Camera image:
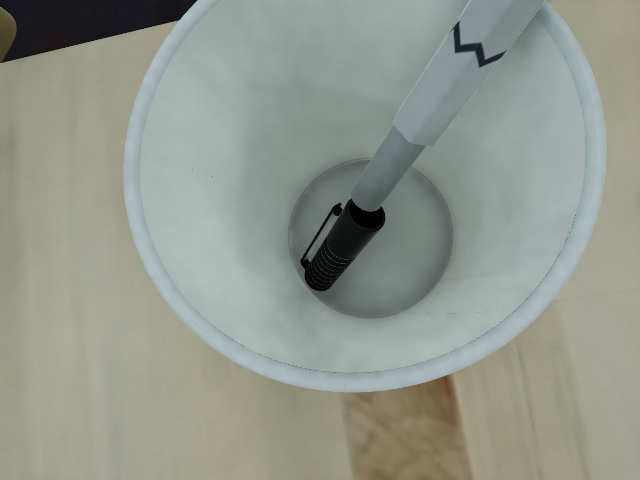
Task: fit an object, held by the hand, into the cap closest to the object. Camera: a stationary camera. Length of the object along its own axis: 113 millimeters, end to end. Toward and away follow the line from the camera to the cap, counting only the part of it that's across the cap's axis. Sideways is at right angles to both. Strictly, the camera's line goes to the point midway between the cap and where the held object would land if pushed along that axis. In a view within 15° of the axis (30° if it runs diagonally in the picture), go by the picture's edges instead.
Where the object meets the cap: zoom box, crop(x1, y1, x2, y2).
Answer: crop(260, 110, 420, 270)
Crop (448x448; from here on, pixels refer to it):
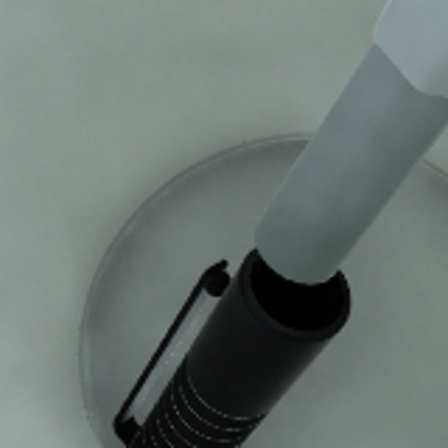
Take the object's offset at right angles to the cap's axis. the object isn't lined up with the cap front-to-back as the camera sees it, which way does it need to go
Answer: back, away from the camera
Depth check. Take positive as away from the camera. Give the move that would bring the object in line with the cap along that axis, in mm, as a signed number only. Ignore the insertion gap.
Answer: +3.7
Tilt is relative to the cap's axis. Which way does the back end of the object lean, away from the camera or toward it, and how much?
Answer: Away from the camera, 4 degrees.
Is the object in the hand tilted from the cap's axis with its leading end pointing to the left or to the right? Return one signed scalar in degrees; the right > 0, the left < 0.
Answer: 0
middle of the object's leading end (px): (297, 245)
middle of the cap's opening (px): (297, 287)
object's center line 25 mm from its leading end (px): (425, 64)
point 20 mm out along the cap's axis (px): (381, 173)
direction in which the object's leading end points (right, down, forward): [-0.34, 0.52, 0.78]
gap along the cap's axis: 9.6 mm
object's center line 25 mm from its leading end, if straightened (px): (415, 76)
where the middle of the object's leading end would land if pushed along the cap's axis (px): (261, 297)
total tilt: 4 degrees
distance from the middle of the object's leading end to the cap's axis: 4.5 mm
